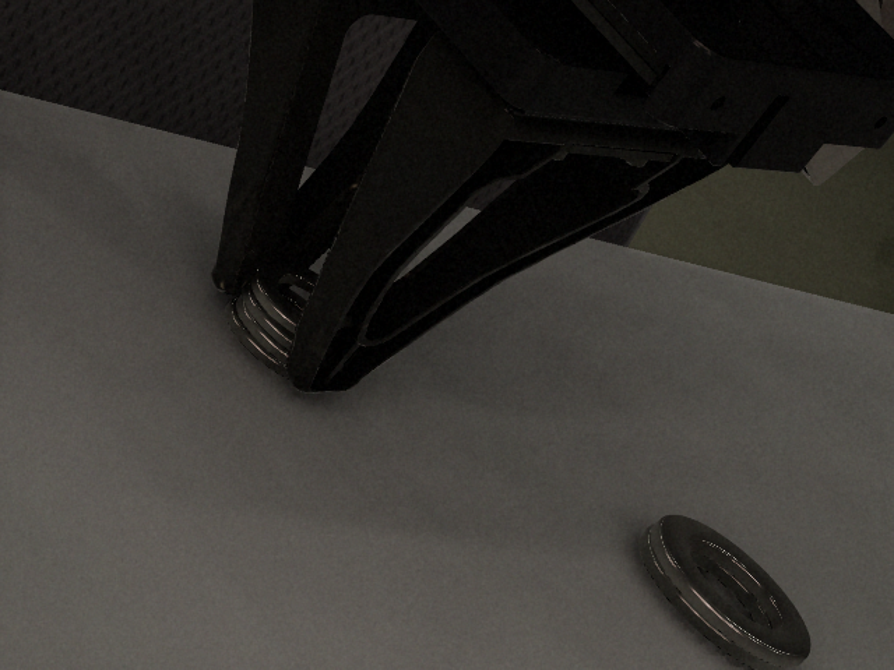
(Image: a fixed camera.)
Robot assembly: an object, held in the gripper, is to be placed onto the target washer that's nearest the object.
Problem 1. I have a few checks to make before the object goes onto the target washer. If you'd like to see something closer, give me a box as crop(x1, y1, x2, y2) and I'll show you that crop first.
crop(230, 240, 390, 400)
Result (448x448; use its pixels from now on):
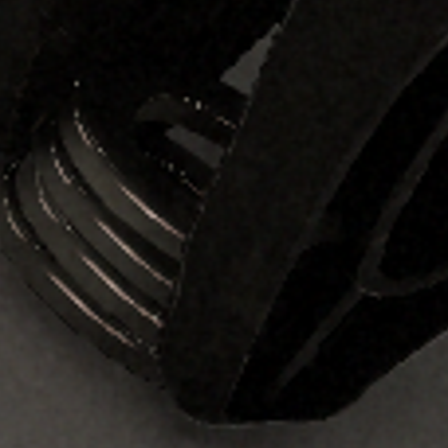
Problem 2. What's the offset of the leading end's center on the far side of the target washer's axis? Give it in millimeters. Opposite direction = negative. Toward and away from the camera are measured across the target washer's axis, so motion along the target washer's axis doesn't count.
-0.4
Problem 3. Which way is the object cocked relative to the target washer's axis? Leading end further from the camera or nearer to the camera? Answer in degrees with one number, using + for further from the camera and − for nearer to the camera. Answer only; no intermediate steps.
+7.5
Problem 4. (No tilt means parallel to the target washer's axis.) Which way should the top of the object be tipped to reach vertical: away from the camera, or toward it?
away
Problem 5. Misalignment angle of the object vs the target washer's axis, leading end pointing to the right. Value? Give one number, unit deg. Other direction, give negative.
+4.1
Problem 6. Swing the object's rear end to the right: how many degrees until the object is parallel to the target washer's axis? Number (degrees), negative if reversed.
+4.1
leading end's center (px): (201, 186)
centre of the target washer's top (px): (185, 212)
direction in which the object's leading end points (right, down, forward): [-0.54, 0.72, 0.44]
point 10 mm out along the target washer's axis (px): (290, 88)
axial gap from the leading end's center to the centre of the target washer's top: 2.0 mm
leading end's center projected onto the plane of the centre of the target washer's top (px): (179, 211)
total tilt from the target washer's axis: 8.5 deg
